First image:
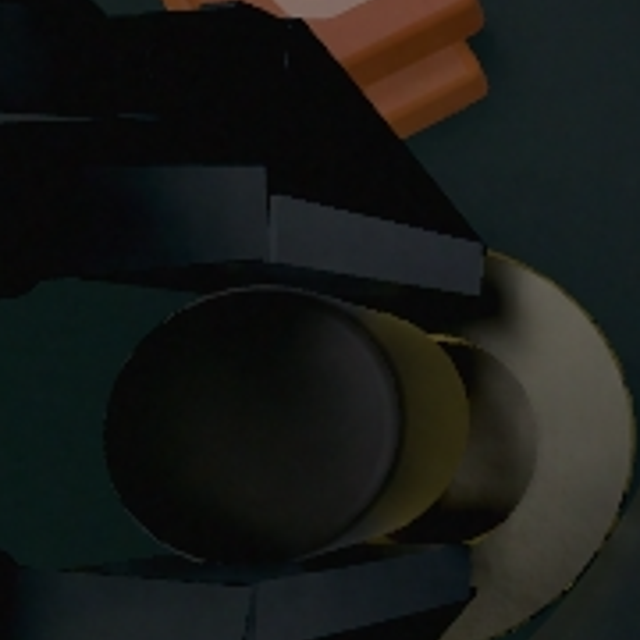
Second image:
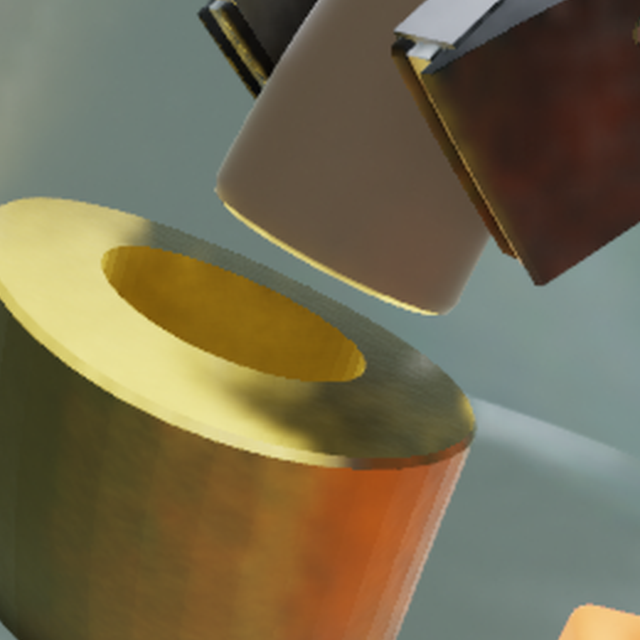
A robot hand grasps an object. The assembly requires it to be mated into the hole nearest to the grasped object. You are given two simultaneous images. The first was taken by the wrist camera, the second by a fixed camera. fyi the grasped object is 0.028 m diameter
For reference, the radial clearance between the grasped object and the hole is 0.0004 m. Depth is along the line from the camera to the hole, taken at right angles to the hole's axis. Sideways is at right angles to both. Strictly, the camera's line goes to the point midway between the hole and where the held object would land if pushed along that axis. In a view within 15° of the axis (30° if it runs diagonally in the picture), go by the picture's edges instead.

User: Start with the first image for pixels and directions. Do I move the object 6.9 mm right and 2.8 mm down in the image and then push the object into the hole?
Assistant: Not yet. Swing the object's back end 5 degrees right, pivoting on its leading end. Then make that move, and push it straight in.
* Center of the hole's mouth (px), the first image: (419,446)
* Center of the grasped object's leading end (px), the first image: (350,424)
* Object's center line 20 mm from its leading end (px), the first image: (297,425)
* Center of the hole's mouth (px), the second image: (234,309)
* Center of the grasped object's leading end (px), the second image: (328,258)
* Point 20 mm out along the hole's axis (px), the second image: (310,120)
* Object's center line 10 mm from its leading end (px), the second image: (372,170)
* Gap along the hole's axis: 8.2 mm
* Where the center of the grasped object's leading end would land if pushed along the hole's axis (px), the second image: (300,331)
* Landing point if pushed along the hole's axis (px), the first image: (362,424)
